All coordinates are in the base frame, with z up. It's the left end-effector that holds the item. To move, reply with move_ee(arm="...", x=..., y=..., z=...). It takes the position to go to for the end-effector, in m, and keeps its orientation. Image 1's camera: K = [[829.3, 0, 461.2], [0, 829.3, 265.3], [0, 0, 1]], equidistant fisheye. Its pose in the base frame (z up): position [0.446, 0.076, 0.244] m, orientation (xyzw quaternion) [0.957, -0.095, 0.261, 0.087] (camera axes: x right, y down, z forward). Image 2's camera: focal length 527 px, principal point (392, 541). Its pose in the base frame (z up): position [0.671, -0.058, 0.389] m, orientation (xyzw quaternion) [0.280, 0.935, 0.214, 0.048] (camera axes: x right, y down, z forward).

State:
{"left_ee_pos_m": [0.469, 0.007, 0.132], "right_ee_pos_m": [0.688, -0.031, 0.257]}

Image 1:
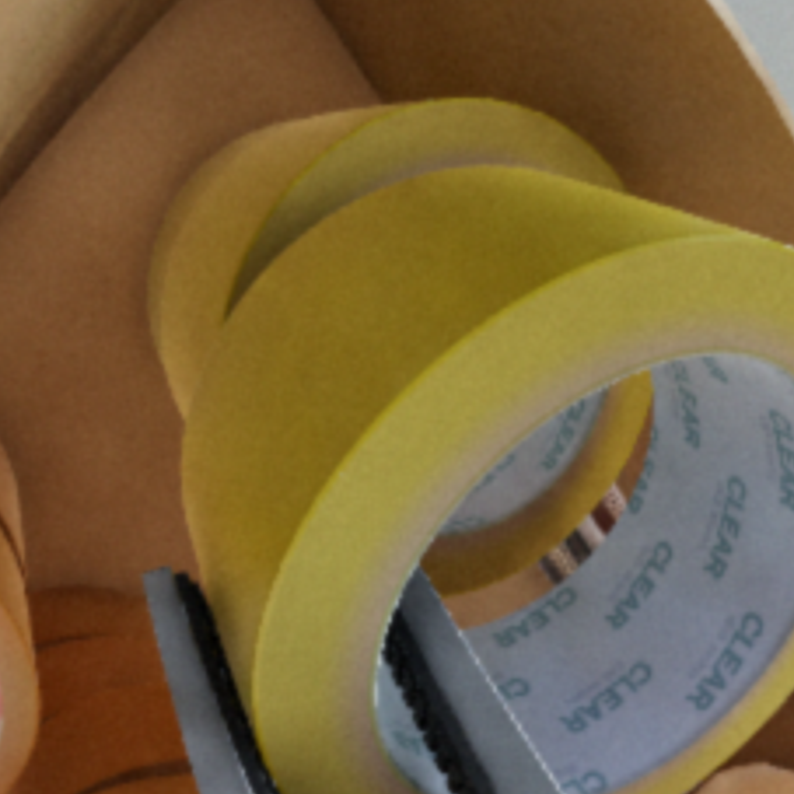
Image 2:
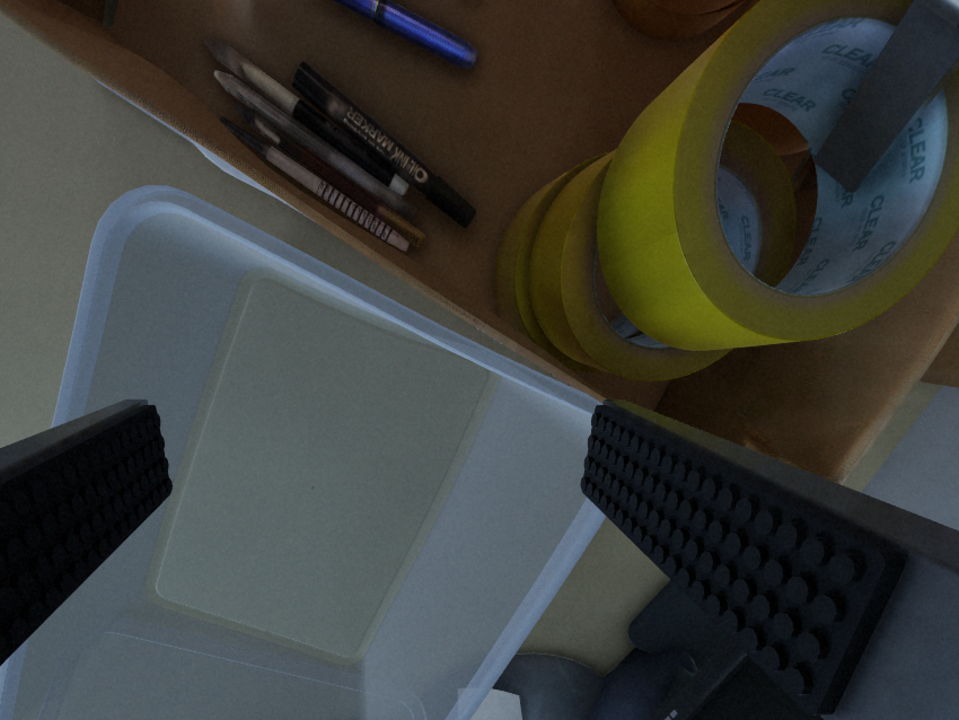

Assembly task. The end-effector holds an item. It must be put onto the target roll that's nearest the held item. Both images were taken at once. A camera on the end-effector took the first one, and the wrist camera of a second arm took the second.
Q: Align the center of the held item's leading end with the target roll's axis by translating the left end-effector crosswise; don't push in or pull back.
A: move_ee(arm="left", x=0.484, y=0.018, z=0.132)
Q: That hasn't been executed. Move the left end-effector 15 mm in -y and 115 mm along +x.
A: move_ee(arm="left", x=0.584, y=-0.008, z=0.132)
